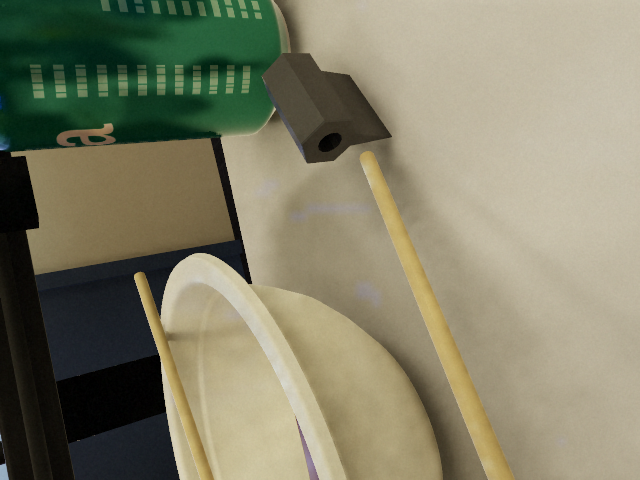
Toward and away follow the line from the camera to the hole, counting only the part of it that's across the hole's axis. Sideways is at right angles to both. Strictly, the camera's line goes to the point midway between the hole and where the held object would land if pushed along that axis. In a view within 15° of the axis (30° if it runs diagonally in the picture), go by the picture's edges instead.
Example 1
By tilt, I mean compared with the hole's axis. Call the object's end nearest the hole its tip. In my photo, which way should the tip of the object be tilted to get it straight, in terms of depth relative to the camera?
Toward the camera
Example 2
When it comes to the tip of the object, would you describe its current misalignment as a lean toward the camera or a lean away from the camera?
Away
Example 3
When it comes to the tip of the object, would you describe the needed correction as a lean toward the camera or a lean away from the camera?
Toward
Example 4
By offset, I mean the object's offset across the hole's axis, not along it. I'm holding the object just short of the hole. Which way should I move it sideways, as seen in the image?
Left.
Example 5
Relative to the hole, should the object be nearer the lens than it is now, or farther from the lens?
Nearer
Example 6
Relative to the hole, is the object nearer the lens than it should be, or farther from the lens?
Farther
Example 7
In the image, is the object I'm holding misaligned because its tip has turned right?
Yes
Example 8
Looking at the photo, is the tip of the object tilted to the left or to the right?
To the right.
